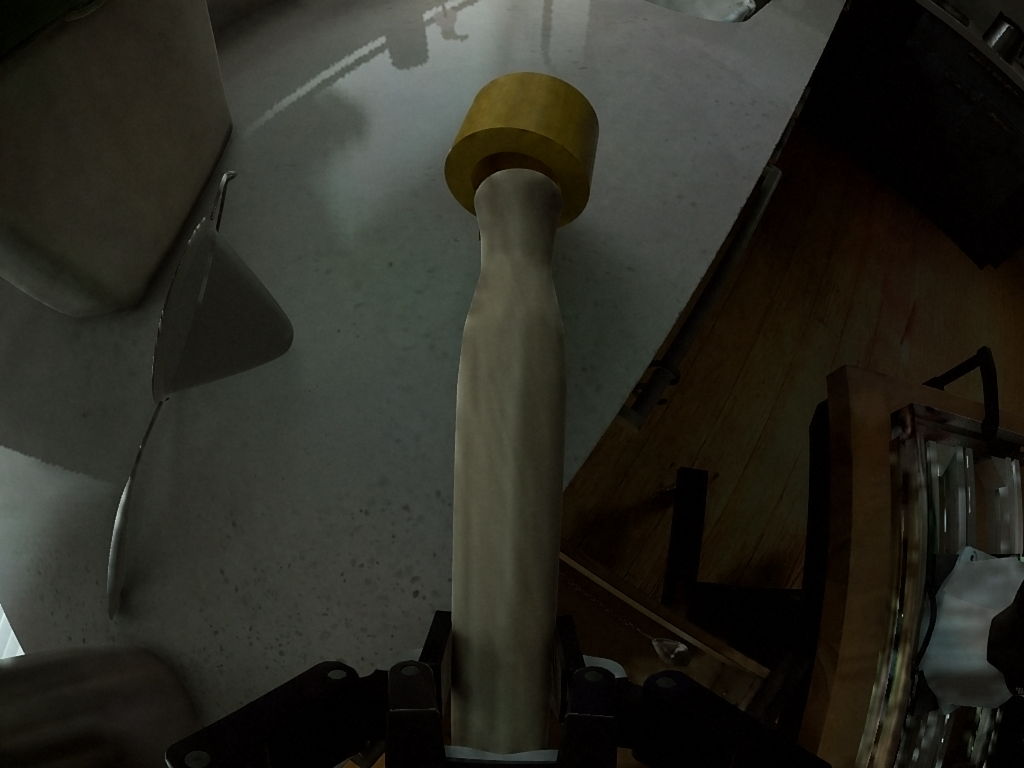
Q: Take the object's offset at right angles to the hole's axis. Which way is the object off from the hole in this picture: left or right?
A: right
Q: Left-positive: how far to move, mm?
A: 2.4 mm
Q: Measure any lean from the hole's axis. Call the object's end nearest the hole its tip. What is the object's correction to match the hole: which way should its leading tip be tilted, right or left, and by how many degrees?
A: Right, 11 degrees
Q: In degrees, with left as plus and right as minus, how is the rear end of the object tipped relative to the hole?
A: -11°
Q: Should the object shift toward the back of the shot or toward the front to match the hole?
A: Toward the back
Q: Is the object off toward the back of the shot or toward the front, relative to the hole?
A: Toward the front
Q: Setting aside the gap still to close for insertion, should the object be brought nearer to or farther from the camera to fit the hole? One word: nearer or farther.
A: farther
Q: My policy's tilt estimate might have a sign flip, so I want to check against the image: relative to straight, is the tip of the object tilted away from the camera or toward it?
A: The tip is tilted toward the camera.
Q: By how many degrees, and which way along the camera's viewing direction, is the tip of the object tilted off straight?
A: 3° toward the camera
